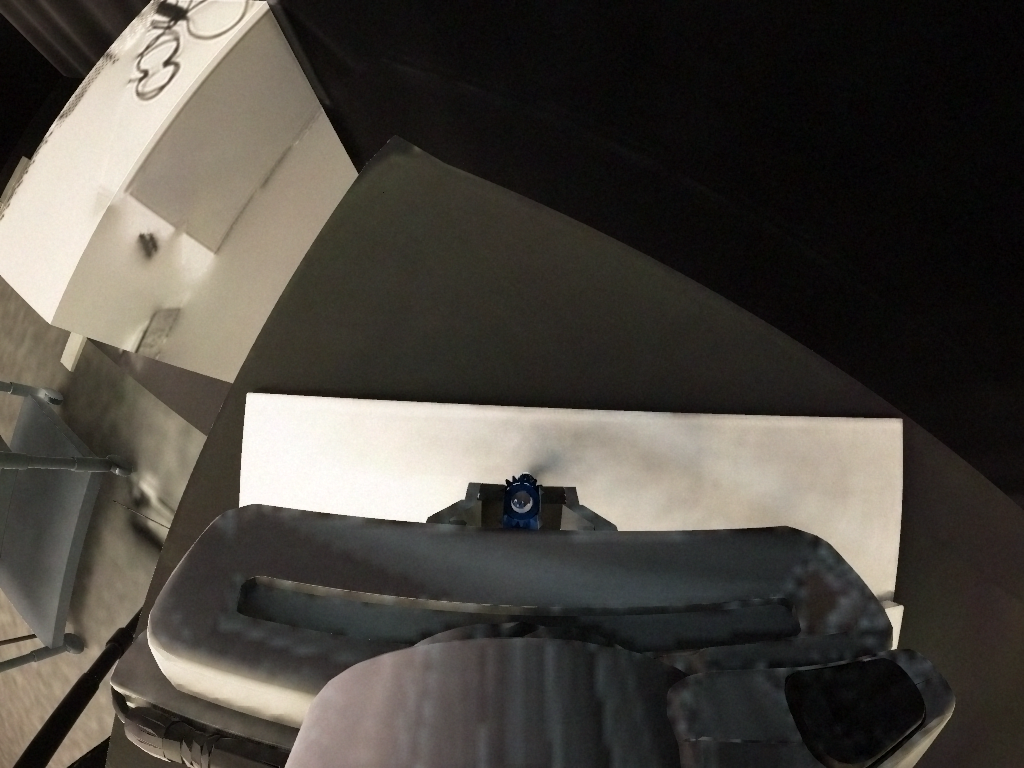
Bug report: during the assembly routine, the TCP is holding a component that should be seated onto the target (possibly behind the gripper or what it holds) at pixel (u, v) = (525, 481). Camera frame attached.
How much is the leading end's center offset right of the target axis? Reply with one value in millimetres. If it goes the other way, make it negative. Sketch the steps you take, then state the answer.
Leading end at [521, 499], target at [525, 481]
Gap along the axis ≈ 2.3 mm
Pushed straight on, it lands at [521, 498]
Its miss has a component of 4.8 px left
Scale that way ≈ 2.28 px/mm
Offset = 4.8 / 2.28 = 2.1 mm
So: -2.1

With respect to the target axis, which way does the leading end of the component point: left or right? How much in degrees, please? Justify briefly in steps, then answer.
Leading end at [521, 499]
20 mm back along its center line: [521, 502]
If it were straight, that would be at [521, 503]
The difference has a component of 0.5 px right
At about 2.54 px/mm, that's 0.5 / 2.54 = 0.2 mm
Its back end leans asin(0.2 / 20) = 1° that way, so its leading end points left
So: 1 deg left

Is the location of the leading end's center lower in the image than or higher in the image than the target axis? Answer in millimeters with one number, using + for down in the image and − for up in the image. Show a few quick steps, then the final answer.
Leading end at [521, 499], target at [525, 481]
Gap along the axis ≈ 2.3 mm
Pushed straight on, it lands at [521, 498]
Its miss has a component of 17.0 px down in the image
Scale that way ≈ 2.26 px/mm
Offset = 17.0 / 2.26 = 7.5 mm
So: 7.5

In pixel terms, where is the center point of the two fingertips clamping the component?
[521, 498]

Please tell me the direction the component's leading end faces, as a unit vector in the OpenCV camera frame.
[0.00, 0.17, 0.98]

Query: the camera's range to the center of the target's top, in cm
21.8 cm
